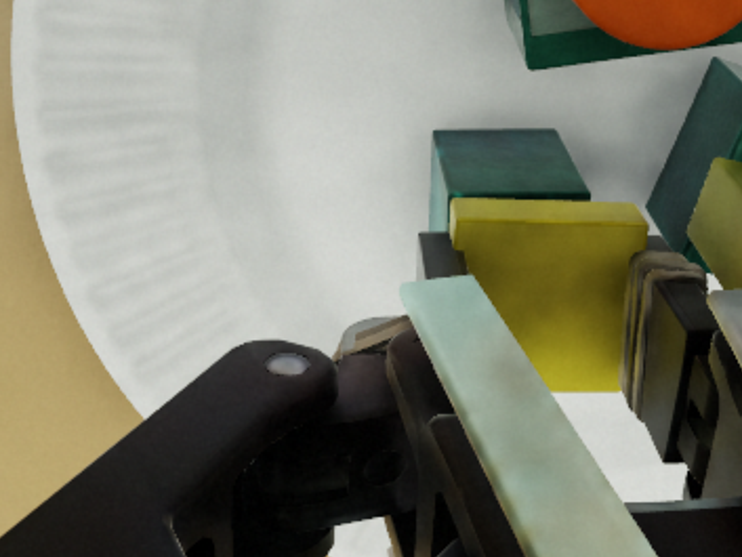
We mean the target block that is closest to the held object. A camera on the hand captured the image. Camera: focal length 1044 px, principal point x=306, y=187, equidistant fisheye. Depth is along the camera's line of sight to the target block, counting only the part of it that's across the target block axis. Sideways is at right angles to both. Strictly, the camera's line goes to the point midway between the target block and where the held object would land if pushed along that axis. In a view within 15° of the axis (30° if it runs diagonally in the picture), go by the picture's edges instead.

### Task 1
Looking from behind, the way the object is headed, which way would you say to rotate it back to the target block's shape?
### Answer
Counterclockwise.
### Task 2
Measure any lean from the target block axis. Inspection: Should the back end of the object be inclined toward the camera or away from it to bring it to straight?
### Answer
The back end should be inclined 4.9° away from the camera.
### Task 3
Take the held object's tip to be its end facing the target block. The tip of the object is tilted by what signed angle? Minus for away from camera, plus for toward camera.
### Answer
-4.9°
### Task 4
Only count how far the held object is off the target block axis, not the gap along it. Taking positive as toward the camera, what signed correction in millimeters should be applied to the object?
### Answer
-0.6 mm
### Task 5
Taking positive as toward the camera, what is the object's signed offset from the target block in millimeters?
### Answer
+0.6 mm
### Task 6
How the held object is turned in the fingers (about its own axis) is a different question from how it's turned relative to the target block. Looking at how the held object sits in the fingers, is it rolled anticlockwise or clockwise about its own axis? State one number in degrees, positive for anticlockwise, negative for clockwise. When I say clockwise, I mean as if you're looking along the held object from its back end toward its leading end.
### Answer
-0.9
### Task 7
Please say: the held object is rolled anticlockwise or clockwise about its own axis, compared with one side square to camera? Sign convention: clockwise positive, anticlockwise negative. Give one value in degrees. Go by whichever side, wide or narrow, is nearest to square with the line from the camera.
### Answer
+23.6
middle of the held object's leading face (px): x=535, y=285
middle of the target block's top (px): x=514, y=286
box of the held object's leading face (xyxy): [438, 195, 636, 365]
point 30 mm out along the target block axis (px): x=546, y=391
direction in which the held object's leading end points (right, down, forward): [0.04, -0.36, 0.93]
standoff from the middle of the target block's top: 2.8 mm
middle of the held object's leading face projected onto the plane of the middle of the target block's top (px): x=532, y=276
